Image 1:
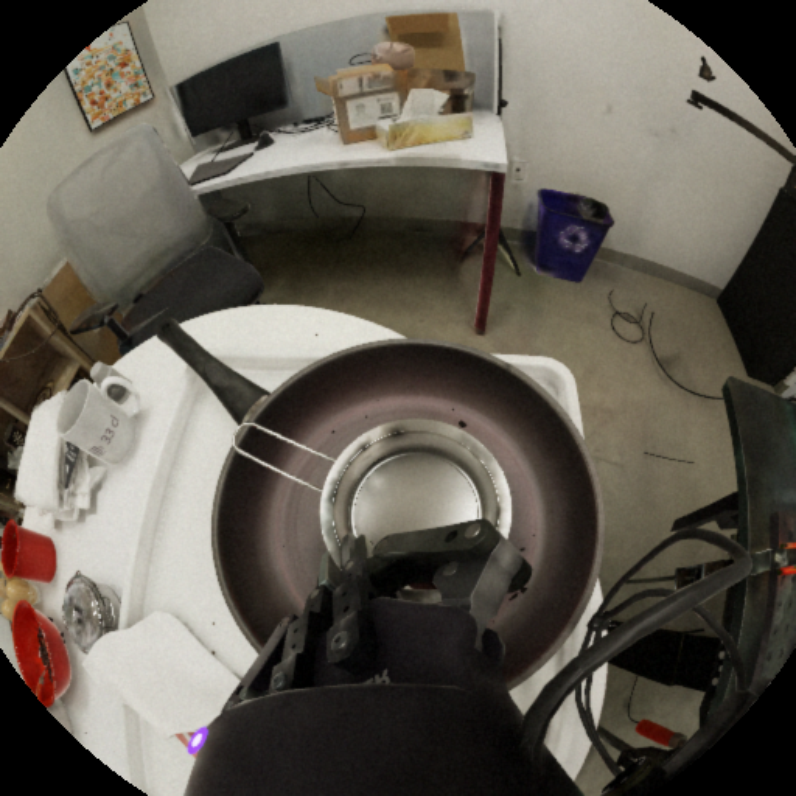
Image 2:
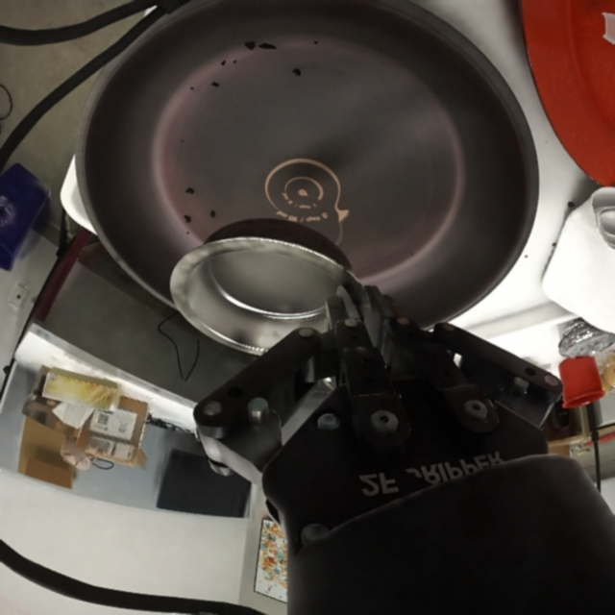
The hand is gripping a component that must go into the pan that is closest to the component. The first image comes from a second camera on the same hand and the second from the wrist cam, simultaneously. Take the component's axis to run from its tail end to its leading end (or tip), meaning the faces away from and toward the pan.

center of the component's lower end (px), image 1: (416, 514)
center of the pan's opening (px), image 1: (399, 511)
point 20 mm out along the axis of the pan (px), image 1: (396, 506)
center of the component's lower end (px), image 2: (275, 275)
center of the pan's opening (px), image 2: (292, 246)
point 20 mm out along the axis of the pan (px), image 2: (288, 270)
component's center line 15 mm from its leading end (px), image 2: (270, 297)
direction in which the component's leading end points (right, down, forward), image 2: [0.10, -0.82, 0.57]
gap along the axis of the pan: 35 mm
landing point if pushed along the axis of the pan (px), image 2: (284, 229)
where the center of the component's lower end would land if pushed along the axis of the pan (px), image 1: (418, 522)
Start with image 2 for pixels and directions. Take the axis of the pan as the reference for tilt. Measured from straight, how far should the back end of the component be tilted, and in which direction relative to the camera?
3°, away from the camera
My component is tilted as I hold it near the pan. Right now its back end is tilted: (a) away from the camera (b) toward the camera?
b
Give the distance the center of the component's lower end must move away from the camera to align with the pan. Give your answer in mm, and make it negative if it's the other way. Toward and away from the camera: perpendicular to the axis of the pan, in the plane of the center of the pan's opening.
+14
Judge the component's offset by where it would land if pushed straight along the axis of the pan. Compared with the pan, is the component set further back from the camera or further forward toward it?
Further forward
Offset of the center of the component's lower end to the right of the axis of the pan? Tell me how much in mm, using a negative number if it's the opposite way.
-7
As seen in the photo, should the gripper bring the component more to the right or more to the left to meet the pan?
It should bring it more to the right.
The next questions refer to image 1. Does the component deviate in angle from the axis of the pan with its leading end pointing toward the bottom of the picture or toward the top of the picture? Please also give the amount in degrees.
3° up
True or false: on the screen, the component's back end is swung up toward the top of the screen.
False
